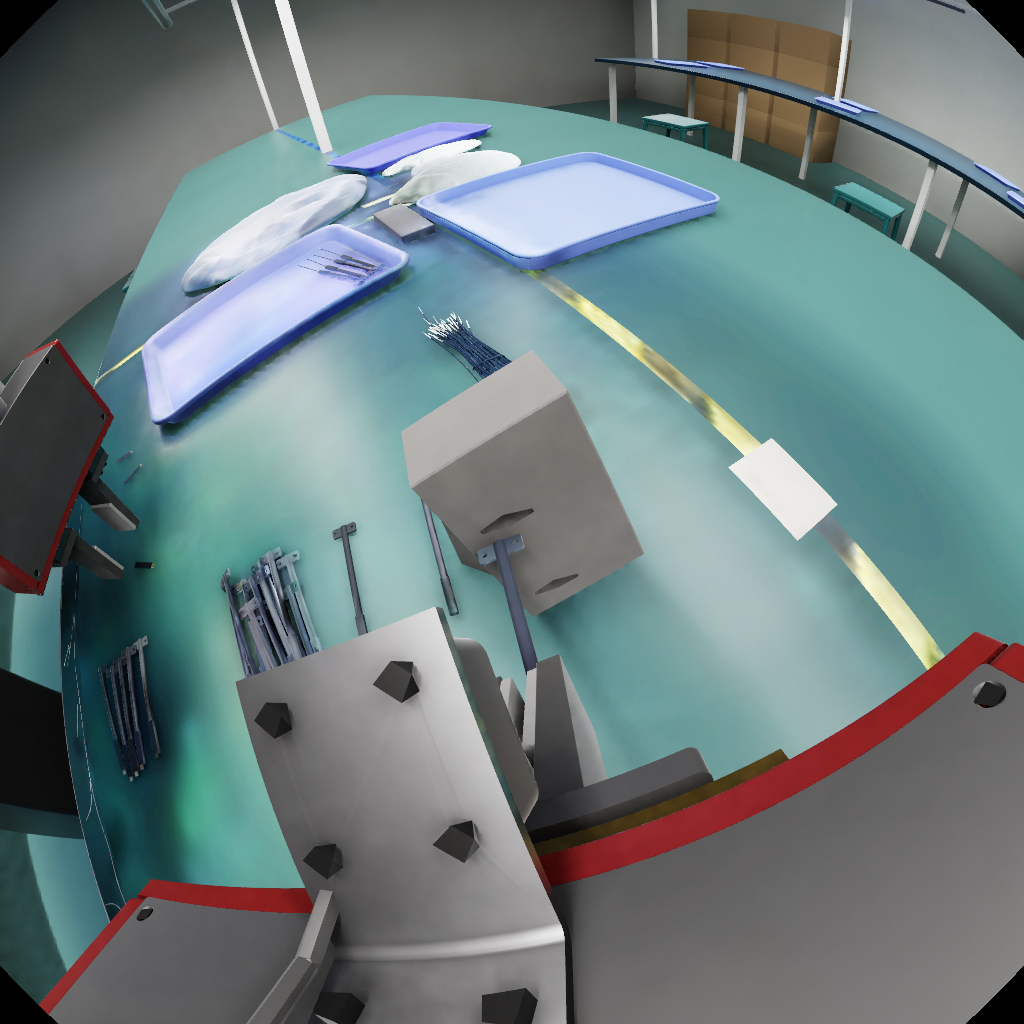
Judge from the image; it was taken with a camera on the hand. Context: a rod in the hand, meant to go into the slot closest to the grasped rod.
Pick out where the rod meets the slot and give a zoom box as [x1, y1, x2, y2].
[380, 470, 600, 690]
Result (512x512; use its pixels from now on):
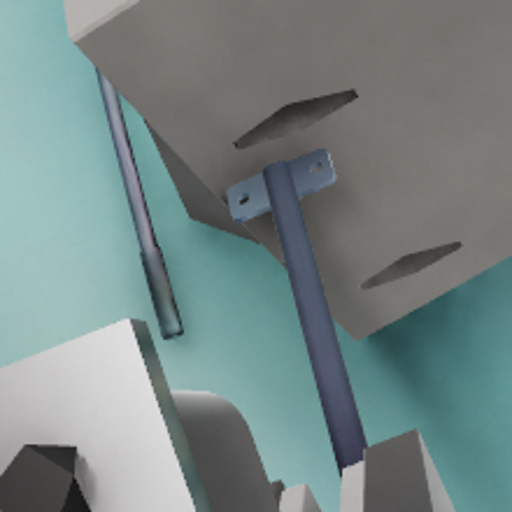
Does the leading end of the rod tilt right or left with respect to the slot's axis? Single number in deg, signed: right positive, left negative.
4
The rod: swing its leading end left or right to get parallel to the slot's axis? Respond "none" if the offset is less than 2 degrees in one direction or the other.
left
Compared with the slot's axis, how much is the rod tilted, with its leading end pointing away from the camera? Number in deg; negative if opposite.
-1
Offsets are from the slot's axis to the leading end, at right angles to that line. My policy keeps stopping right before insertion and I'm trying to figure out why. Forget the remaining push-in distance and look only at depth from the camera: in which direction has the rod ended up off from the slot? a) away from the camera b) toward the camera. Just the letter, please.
a
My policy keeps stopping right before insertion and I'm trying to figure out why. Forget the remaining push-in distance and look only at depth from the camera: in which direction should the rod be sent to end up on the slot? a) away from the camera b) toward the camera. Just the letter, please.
b
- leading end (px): x=275, y=168
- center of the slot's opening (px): x=294, y=117
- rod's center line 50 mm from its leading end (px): x=344, y=426
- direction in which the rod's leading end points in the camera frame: [-0.21, -0.66, 0.73]
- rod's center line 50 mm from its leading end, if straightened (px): x=367, y=416
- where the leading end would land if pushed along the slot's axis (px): x=271, y=158
